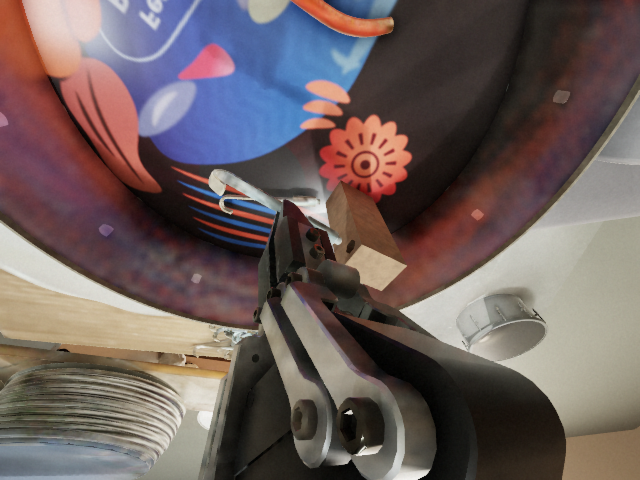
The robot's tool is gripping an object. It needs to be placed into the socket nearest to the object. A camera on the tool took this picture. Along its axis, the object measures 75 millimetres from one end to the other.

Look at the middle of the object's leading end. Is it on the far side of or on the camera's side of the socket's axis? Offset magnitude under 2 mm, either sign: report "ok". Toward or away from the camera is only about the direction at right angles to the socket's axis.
Camera's side
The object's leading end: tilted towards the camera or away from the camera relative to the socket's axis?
Towards
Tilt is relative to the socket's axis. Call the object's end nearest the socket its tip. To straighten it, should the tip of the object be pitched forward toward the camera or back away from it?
The tip should be pitched back away from the camera.
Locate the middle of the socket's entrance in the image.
(350, 246)
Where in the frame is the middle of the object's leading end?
(340, 241)
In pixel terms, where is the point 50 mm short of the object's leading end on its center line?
(261, 197)
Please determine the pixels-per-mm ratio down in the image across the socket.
1.7
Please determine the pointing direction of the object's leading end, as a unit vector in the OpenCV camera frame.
[0.85, 0.47, 0.22]
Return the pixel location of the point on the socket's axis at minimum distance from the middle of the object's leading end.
(336, 240)
